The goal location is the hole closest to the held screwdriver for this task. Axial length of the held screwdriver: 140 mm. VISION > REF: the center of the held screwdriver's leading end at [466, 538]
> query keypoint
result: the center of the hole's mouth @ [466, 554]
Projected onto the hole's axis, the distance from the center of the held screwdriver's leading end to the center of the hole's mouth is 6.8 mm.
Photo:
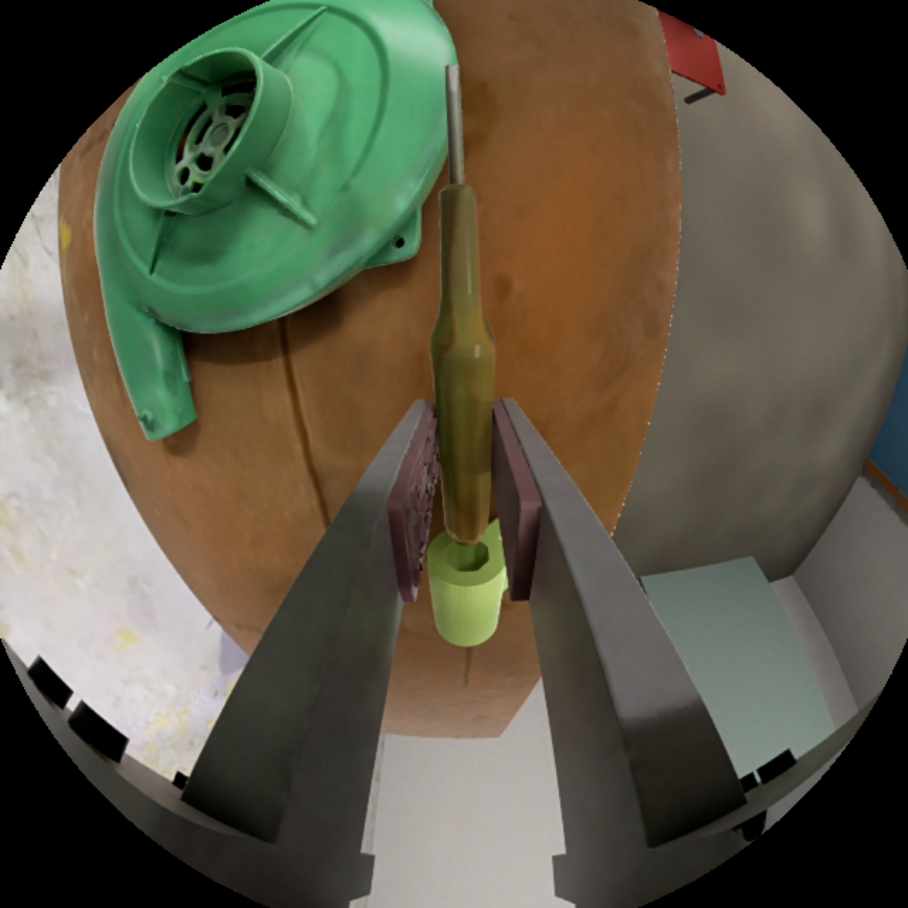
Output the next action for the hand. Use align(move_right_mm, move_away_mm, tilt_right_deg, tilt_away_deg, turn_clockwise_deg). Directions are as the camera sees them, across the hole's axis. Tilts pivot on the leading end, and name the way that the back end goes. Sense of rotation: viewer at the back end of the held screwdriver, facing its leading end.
align(0.0, -1.6, 1, 1, 0)
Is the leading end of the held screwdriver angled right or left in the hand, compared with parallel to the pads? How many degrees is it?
0.1° right
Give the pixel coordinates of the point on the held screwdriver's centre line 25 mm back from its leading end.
[465, 484]
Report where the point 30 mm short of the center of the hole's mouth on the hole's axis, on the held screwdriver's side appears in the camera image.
[466, 491]
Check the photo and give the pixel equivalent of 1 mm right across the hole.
2.7
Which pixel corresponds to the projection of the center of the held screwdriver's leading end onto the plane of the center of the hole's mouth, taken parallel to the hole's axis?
[466, 550]
